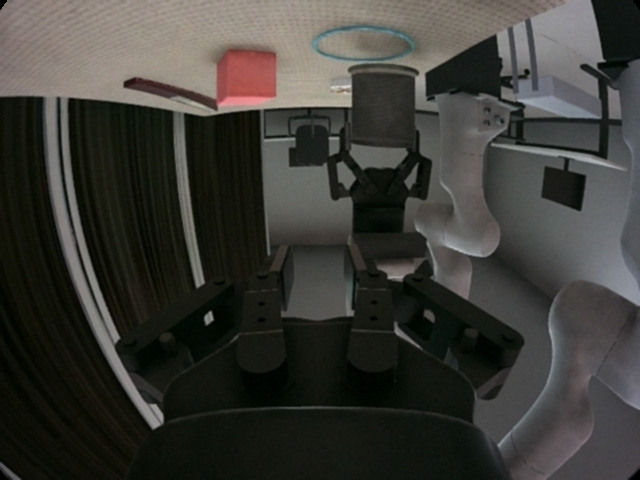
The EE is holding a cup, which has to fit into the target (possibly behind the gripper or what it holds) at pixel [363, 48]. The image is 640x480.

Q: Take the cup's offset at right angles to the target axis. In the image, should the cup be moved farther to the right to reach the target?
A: No
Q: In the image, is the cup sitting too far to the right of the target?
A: Yes
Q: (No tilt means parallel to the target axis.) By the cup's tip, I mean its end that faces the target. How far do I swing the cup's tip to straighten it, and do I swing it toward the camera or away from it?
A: 7°, away from the camera
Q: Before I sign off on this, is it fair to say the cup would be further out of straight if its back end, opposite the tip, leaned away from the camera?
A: Yes
